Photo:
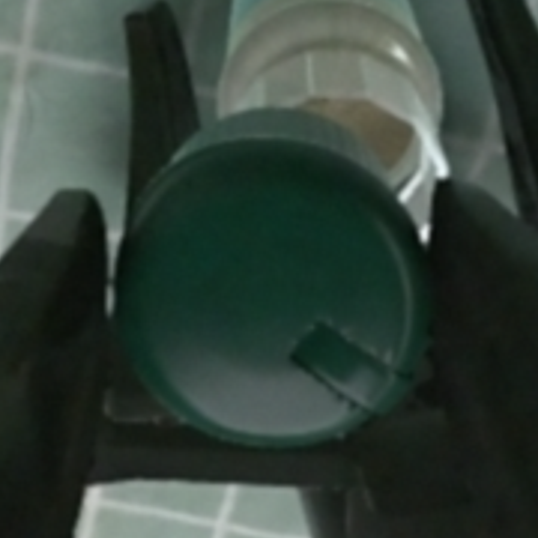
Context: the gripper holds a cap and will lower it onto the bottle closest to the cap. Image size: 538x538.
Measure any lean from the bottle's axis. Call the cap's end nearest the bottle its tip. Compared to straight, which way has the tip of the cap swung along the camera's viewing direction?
Away from the camera

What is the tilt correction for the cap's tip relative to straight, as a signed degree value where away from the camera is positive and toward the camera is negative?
-10°

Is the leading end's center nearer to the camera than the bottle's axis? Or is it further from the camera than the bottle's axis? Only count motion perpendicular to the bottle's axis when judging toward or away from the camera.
Further

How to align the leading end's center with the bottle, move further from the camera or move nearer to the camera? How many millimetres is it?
2 mm nearer

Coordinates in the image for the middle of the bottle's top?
(334, 190)

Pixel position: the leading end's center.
(275, 223)

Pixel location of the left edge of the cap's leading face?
(153, 228)

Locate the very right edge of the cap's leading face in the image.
(398, 219)

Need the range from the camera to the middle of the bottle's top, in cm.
13.4 cm

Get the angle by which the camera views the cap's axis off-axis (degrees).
23

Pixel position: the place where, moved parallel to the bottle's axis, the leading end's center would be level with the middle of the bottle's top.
(275, 205)

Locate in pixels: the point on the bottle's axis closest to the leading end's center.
(335, 208)

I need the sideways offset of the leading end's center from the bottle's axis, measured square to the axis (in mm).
8
